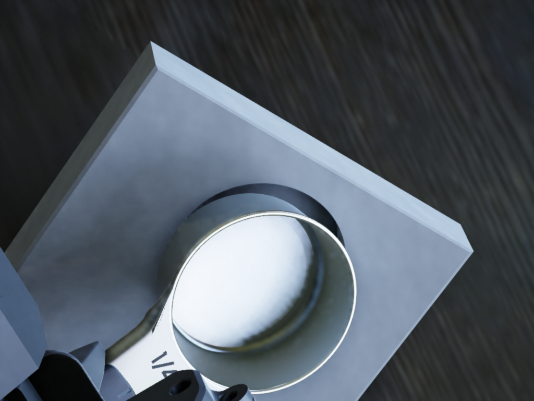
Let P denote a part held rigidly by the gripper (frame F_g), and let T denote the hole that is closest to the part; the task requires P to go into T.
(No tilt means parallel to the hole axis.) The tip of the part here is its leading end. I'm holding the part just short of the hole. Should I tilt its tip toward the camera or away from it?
Toward the camera.

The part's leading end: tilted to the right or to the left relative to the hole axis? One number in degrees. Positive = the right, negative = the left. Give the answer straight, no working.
-10.6

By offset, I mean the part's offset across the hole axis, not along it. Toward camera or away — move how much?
5 mm away from the camera.

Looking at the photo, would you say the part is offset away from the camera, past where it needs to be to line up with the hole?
No

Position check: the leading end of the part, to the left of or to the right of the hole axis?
Left

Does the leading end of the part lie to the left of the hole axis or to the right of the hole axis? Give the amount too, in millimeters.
6 mm left

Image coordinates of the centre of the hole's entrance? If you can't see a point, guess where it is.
(257, 264)

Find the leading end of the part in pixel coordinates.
(239, 273)

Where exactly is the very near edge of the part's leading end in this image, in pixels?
(218, 197)

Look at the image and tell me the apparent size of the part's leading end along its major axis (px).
173

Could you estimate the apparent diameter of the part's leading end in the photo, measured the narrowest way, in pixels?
152

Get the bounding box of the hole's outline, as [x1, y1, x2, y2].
[167, 183, 345, 343]

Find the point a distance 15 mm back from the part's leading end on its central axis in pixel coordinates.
(253, 291)

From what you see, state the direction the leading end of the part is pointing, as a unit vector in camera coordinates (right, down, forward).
[-0.30, -0.33, 0.89]

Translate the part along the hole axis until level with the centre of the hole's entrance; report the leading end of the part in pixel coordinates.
(235, 255)
